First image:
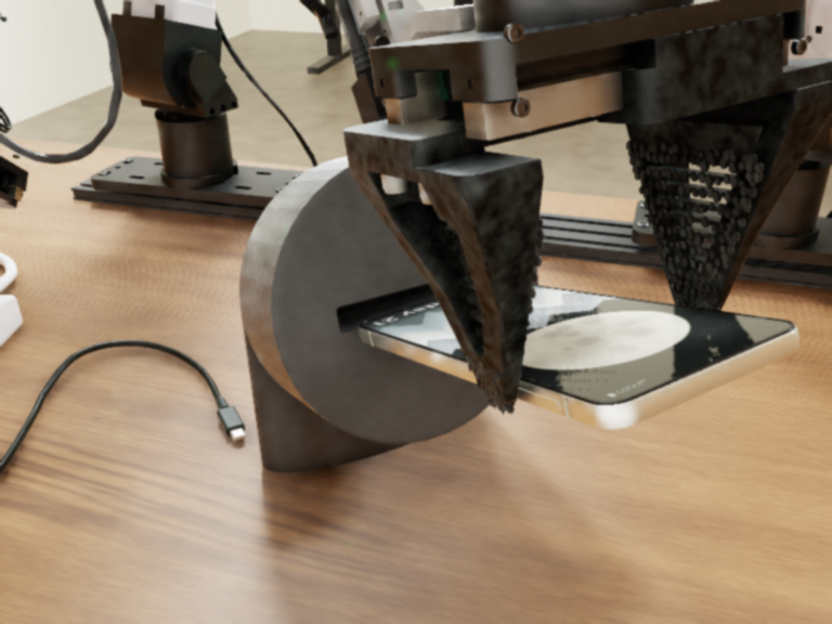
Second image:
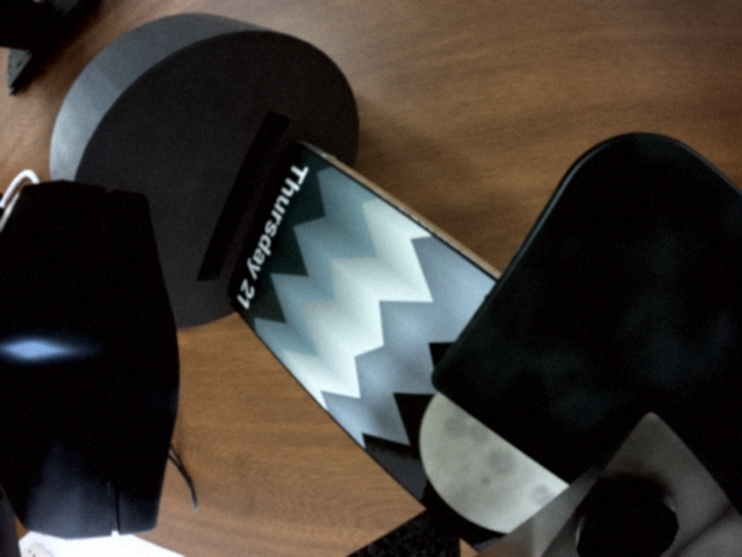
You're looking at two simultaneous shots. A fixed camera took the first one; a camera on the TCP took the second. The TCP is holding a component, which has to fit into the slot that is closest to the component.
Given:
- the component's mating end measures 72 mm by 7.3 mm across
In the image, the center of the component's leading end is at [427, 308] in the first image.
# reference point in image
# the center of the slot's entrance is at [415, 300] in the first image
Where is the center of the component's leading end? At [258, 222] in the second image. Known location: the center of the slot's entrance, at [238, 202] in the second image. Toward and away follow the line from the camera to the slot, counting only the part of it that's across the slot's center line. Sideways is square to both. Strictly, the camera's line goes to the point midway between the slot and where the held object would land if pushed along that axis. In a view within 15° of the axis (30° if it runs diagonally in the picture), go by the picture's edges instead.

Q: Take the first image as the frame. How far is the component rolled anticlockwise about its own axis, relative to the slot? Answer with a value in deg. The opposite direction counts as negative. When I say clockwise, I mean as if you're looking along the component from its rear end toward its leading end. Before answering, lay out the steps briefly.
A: Across its leading end, its midline runs from [425, 300] to [429, 316]
Matched to the slot, that would run from [426, 300] to [428, 316]
So it's rolled about 2° anticlockwise
Answer: 2

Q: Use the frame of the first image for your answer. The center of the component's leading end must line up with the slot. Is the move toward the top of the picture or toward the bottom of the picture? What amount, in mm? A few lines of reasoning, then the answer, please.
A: Leading end at [427, 308], slot at [415, 300]
Gap along the axis ≈ 13.0 mm
Pushed straight in, it lands at [414, 304]
Its miss has a component of 4.9 px toward the bottom of the picture
Scale that way ≈ 2.2 px/mm
Offset = 4.9 / 2.2 = 2.2 mm
Answer: 2.2 mm up

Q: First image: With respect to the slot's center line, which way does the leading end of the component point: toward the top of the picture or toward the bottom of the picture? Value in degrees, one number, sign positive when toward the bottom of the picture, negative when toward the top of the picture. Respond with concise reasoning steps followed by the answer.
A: Leading end at [427, 308]
50 mm back along its center line: [486, 322]
If it were straight, that would be at [485, 324]
The difference has a component of 2.7 px toward the top of the picture
At about 2.59 px/mm, that's 2.7 / 2.59 = 1.0 mm
Its rear end leans asin(1.0 / 50) = 1° that way, so its leading end points toward the bottom of the picture
Answer: 1
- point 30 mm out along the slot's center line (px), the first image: [447, 308]
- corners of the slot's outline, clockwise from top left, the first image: [335, 308], [485, 268], [489, 292], [340, 334]
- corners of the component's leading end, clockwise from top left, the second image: [285, 141], [299, 145], [238, 289], [224, 291]
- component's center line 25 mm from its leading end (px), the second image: [297, 259]
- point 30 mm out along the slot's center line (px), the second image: [281, 244]
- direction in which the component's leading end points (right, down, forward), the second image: [-0.70, -0.59, 0.40]
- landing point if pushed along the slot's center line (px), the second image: [240, 205]
